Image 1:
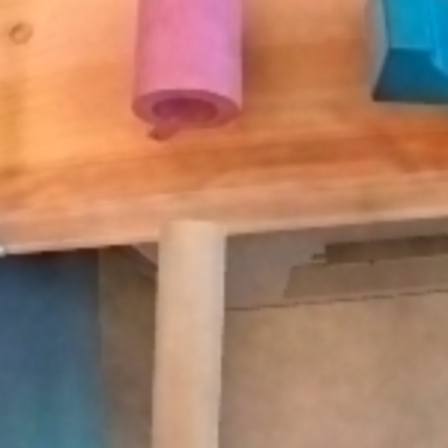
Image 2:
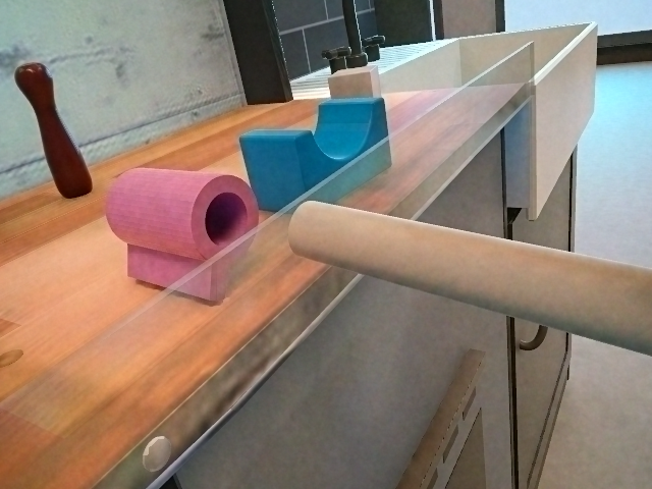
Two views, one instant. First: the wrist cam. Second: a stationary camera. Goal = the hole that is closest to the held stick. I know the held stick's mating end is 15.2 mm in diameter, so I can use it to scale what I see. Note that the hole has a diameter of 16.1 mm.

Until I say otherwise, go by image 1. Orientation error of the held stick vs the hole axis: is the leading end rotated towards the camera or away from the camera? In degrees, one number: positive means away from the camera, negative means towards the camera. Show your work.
If it were straight, the held stick would be seen about 78° from end-on
It's seen about 82° from end-on
Its rear end leans 82 - 78 = 4° away from the camera, so its leading end points towards the camera
So: -4
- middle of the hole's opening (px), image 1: (185,110)
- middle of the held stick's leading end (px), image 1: (192,223)
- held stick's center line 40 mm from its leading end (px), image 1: (185,399)
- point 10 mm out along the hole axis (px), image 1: (184,150)
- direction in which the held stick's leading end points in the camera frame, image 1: [0.04, -1.00, 0.08]
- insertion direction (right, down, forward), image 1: [0.04, -0.99, 0.16]
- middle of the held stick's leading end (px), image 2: (306,228)
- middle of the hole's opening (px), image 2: (227,219)
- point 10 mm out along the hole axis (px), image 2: (251,223)
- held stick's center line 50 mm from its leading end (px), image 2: (492,273)
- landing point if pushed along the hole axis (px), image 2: (233,218)
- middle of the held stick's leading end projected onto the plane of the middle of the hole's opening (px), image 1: (196,111)
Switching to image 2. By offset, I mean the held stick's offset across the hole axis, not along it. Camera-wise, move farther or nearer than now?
Nearer
